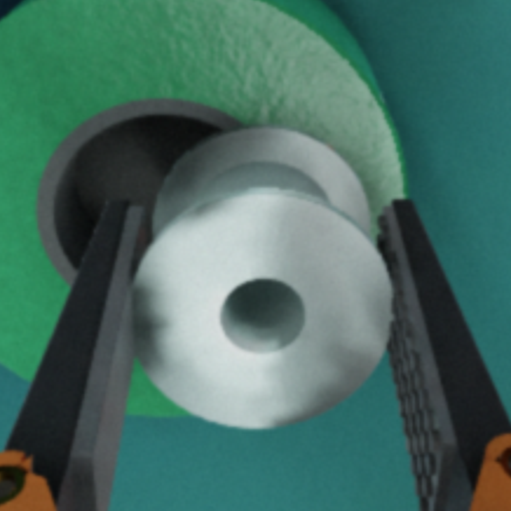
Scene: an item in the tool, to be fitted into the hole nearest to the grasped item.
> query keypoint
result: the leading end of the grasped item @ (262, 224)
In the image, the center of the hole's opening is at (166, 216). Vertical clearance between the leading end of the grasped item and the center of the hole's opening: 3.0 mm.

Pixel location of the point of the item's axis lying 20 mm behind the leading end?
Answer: (262, 265)
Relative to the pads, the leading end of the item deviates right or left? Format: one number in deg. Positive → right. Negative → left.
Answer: 1
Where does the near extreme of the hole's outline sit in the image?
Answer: (176, 114)
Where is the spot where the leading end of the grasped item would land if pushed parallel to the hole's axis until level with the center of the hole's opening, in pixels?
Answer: (262, 218)
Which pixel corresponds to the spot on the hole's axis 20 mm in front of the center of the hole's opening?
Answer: (156, 261)
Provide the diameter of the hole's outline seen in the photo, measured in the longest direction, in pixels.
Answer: 223
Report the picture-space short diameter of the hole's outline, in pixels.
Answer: 196
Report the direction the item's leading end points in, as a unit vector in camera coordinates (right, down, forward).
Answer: [-0.10, -0.28, 0.95]
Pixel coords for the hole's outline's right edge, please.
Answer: (275, 226)
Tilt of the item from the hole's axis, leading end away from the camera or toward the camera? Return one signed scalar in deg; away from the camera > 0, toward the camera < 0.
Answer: 2
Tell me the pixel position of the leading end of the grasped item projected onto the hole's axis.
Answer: (165, 223)
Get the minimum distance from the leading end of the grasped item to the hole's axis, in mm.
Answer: 22.3
